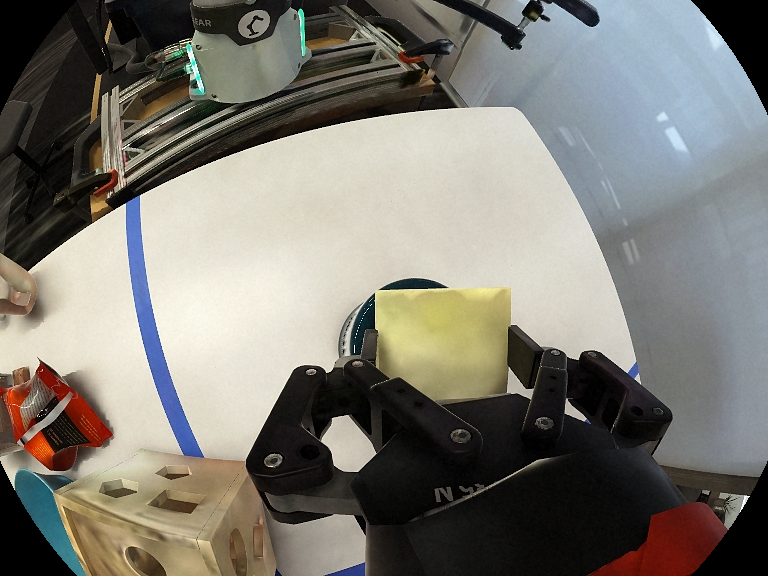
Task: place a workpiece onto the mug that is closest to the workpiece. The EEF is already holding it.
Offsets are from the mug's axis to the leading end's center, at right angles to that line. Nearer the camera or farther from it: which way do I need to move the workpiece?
Nearer the camera.

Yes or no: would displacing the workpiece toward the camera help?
Yes

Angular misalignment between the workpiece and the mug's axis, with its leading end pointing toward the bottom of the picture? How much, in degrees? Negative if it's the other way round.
-11.0

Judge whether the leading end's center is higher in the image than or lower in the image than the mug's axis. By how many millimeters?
lower, 6.1 mm

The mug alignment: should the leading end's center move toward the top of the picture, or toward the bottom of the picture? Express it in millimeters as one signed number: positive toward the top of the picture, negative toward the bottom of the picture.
6.1

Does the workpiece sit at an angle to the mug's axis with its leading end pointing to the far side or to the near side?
far side
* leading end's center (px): [441, 354]
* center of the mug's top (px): [421, 345]
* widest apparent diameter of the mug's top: 134 px
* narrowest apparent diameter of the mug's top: 127 px
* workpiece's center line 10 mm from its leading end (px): [444, 358]
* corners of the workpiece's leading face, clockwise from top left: [375, 287], [503, 287], [497, 411], [375, 417]
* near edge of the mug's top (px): [352, 345]
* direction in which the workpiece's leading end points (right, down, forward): [0.03, 0.02, 1.00]
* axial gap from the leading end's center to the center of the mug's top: 28.6 mm
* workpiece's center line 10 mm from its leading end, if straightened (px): [447, 354]
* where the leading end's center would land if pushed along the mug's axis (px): [424, 354]
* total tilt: 17.1°
